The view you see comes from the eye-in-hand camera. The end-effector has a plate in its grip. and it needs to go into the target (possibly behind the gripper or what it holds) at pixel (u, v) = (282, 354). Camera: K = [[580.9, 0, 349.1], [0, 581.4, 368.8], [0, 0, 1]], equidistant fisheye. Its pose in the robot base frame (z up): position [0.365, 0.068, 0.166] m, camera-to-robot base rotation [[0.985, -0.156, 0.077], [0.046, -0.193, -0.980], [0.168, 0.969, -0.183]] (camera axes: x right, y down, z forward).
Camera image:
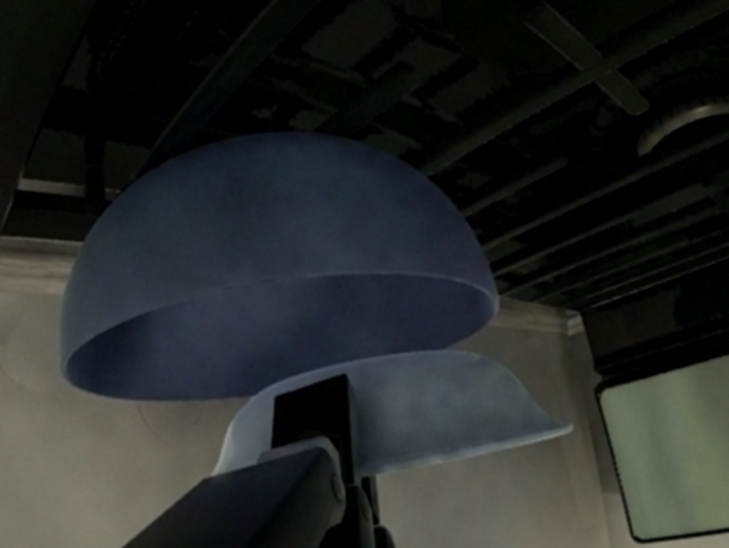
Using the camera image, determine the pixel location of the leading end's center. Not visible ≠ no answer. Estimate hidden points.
x=366, y=372
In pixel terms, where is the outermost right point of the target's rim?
x=487, y=321
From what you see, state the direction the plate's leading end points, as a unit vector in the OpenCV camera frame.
[-0.17, -0.97, 0.15]
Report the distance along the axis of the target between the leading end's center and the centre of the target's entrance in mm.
14.0 mm
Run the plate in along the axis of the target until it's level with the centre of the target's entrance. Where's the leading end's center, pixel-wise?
x=359, y=336
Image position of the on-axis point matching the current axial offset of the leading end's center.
x=287, y=390
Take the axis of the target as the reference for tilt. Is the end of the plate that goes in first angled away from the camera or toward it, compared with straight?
toward
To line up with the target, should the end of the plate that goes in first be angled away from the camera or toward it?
away
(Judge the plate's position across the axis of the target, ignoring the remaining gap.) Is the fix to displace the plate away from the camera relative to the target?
Yes
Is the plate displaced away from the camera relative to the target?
No
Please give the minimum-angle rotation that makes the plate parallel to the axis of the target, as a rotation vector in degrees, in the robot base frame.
[-2, 0, 0]
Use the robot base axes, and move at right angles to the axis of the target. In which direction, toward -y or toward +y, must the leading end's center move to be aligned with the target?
-y
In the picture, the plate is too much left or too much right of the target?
Too much right
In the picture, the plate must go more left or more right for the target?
More left
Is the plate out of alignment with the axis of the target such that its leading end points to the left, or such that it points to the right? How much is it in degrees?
0°
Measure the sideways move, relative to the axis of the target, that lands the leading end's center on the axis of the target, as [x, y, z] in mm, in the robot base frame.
[-29.8, -10.5, 0.0]
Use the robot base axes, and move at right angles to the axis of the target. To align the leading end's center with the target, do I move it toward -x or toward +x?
-x
